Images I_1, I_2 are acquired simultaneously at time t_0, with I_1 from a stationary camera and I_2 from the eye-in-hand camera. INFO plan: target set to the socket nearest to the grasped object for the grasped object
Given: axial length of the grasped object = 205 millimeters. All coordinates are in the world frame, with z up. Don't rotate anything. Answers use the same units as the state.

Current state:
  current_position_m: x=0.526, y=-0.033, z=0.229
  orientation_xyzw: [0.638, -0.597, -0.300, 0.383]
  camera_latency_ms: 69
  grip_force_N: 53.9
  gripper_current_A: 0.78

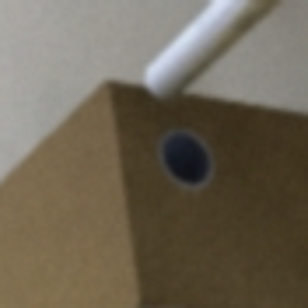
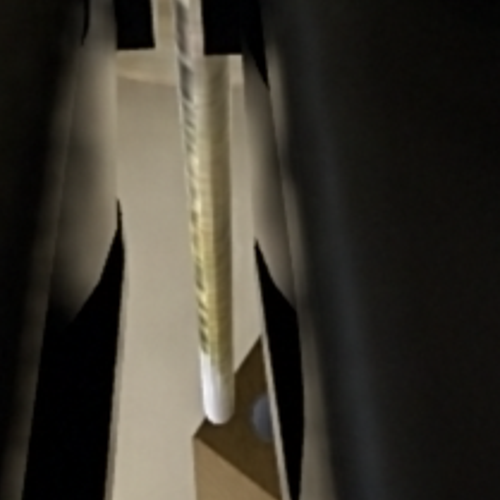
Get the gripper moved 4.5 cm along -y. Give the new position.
x=0.526, y=-0.078, z=0.229
